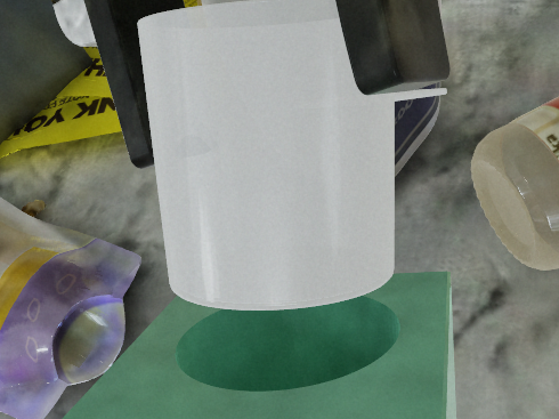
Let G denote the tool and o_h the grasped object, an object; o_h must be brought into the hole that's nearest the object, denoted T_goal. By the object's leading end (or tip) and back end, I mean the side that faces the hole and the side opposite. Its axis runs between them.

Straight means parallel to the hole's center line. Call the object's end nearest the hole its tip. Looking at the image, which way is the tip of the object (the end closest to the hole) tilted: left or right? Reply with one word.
left

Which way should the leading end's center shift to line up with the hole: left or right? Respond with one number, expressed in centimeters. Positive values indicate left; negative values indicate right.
0.06

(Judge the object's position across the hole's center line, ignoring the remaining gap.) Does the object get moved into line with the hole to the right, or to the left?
left

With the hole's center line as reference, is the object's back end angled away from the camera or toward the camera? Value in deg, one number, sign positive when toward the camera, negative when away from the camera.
-5

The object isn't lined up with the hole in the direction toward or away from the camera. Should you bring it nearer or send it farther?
Nearer

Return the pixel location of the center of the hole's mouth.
[286, 333]

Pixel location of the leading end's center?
[281, 277]

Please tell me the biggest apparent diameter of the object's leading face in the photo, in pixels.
224 px

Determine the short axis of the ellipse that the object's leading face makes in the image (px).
59 px

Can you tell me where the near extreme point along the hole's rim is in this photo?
[293, 388]

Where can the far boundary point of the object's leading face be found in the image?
[277, 252]

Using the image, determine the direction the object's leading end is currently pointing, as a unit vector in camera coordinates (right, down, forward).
[0.07, 0.95, 0.31]

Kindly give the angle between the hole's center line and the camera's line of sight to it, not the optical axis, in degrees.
66 deg

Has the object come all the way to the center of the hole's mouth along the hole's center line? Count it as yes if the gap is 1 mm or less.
No

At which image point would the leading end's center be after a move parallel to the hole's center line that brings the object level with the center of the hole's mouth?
[288, 329]
